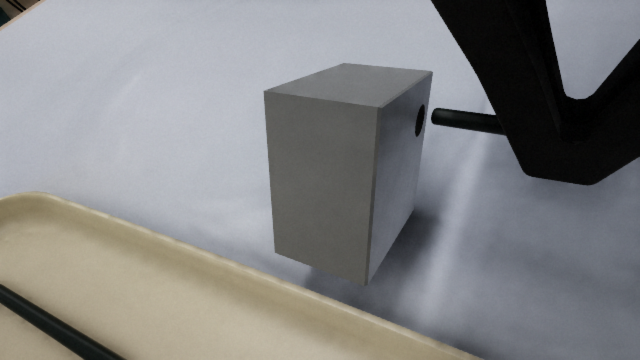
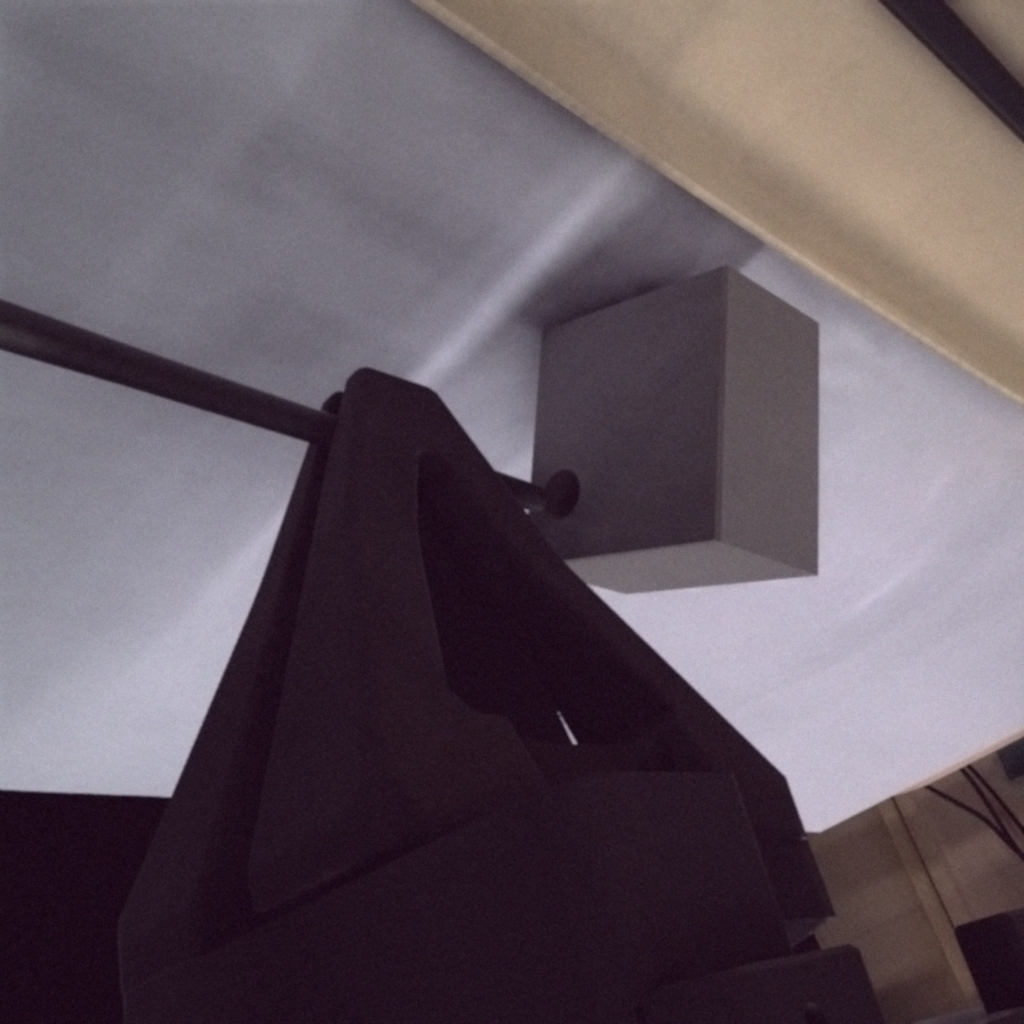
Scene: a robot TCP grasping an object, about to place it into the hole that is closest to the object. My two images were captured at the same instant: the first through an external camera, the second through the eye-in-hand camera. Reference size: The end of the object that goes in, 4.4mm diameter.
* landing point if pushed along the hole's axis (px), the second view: (551, 503)
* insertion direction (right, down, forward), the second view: [0.73, 0.22, 0.65]
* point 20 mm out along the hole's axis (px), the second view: (467, 463)

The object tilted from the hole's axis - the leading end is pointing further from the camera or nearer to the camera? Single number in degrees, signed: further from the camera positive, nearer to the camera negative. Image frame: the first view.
1

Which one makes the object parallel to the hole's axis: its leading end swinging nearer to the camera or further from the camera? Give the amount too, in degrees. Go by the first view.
1 degree nearer
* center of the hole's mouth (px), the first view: (420, 120)
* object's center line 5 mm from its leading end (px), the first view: (452, 118)
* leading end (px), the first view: (432, 115)
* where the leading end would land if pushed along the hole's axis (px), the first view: (422, 114)
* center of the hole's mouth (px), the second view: (560, 494)
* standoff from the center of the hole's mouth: 2.5 mm

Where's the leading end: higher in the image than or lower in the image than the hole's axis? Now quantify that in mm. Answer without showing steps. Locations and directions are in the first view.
1.7 mm higher

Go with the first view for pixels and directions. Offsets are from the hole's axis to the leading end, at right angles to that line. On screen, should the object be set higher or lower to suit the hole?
lower
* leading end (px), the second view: (540, 500)
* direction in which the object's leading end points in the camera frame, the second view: [0.72, 0.22, 0.66]
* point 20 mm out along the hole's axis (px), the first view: (504, 133)
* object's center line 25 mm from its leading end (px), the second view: (420, 460)

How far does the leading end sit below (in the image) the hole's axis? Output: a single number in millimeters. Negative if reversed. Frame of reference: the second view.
1.8
